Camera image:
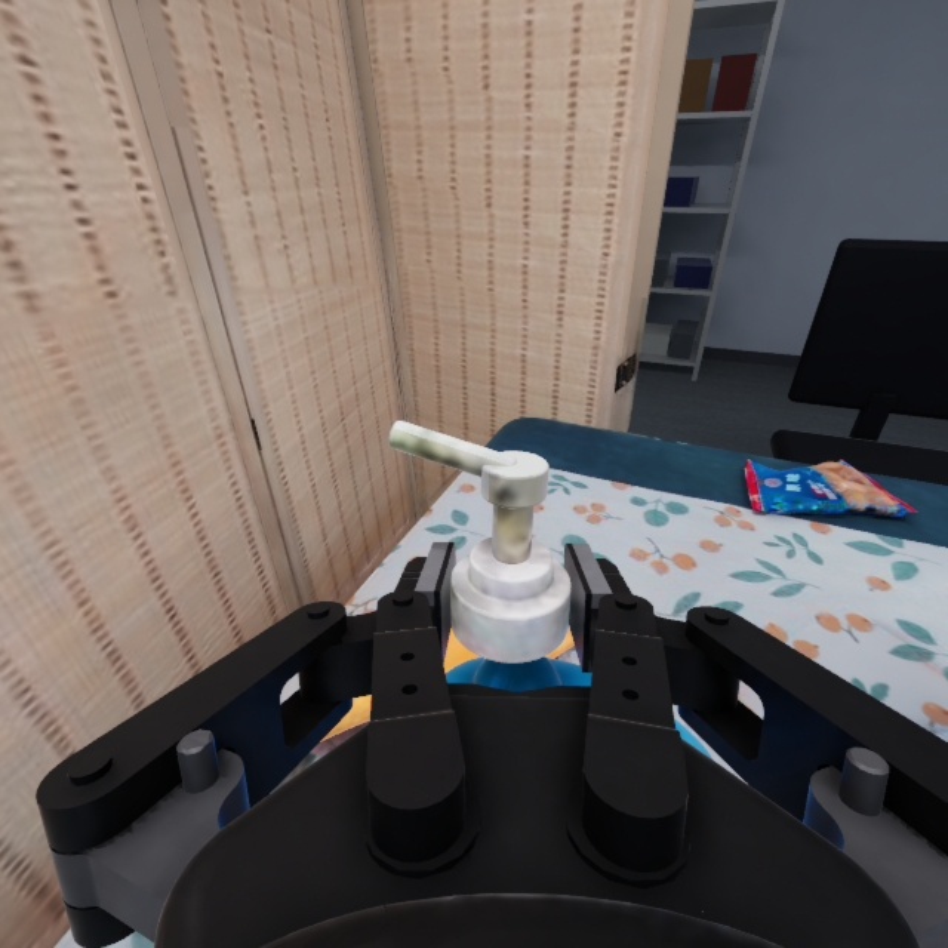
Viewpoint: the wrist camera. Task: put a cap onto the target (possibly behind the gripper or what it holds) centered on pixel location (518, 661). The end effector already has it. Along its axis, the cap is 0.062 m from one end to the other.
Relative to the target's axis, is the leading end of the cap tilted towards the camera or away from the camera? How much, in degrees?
7° towards

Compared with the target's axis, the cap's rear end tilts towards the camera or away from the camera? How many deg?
7° away

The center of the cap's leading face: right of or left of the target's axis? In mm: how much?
3.9 mm left

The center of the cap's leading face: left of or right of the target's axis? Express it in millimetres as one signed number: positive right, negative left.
-3.9

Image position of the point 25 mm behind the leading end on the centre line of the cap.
(511, 552)

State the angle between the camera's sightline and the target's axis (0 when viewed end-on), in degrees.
39

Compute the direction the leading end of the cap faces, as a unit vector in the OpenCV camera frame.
[-0.01, 0.91, 0.41]

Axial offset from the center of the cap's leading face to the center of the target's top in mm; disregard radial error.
18.6 mm

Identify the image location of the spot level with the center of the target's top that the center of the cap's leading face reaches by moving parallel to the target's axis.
(506, 661)
